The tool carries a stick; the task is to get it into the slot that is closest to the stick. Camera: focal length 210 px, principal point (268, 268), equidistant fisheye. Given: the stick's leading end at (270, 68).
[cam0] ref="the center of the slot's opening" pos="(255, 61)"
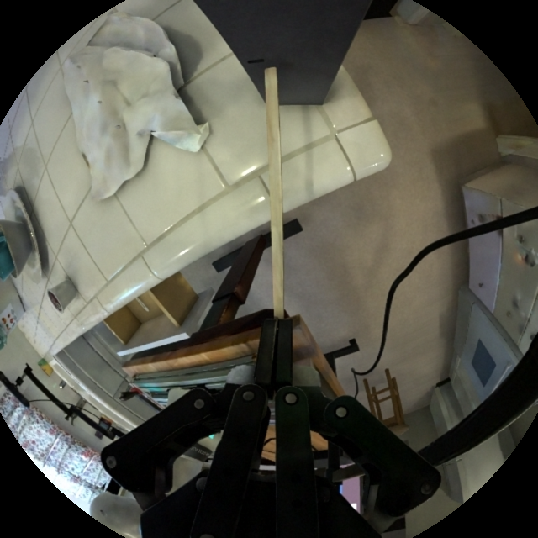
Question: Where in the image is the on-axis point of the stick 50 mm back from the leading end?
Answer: (275, 177)

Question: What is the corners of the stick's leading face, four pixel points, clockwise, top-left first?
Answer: (264, 68), (276, 66), (277, 67), (265, 70)

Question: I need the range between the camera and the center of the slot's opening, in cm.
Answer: 10.1 cm

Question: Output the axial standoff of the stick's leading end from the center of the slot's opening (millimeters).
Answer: 3.8 mm

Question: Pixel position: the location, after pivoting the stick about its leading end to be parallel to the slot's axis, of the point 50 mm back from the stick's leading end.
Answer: (276, 177)

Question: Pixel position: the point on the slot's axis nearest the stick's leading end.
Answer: (256, 68)

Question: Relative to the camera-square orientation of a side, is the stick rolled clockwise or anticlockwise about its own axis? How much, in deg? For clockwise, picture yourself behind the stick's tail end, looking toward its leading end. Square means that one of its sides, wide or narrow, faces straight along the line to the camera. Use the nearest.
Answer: Unclear from this view: somewhere between 11° clockwise and 25° anticlockwise. I'd look again from closer, or from another side.

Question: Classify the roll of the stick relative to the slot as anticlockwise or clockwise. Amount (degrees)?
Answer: Hard to tell from this view: somewhere between 11° clockwise and 25° anticlockwise. A closer look or another angle would help.

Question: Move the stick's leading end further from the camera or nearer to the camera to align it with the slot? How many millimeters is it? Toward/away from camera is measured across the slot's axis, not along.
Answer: nearer, 0.9 mm

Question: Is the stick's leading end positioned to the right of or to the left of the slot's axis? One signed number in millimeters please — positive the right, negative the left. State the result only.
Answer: 5.8

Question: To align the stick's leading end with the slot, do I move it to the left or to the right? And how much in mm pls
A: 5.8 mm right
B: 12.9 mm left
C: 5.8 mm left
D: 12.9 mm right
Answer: C

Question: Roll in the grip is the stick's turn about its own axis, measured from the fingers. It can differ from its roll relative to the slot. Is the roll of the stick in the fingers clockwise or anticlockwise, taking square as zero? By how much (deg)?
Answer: Unclear from this view: probably between 9° clockwise and 28° anticlockwise. I'd look again from closer, or from another side.

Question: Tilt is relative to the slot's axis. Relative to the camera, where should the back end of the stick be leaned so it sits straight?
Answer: Away from the camera

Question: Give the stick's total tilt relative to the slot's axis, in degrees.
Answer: 4°
